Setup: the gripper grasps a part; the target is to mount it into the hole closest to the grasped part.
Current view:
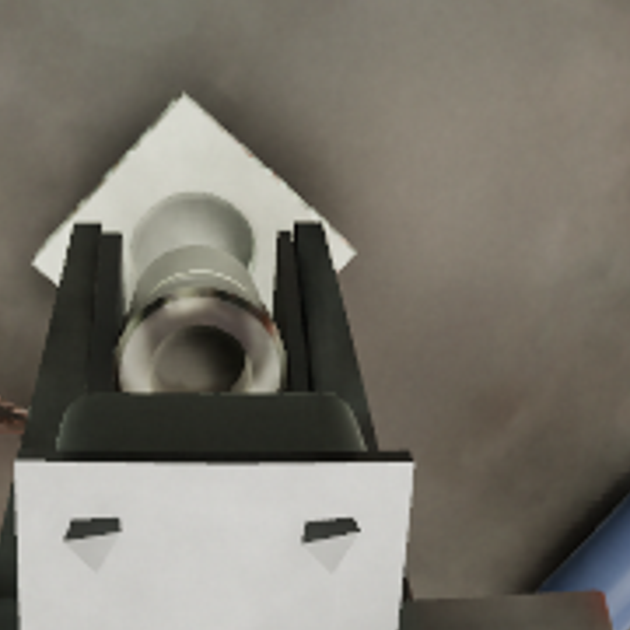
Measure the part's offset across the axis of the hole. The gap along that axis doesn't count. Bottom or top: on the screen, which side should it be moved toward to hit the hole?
top
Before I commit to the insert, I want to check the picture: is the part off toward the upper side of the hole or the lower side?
It's off toward the lower side in the picture.
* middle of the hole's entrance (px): [192, 254]
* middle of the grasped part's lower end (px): [195, 308]
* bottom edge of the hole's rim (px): [191, 317]
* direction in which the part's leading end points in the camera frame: [0.09, -0.03, 1.00]
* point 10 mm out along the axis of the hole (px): [193, 264]
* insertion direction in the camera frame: [0.09, -0.07, 0.99]
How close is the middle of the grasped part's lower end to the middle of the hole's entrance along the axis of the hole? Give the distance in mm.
Can't tell exactly from nearly end-on: about 25 to 48 mm. A side view would settle it.
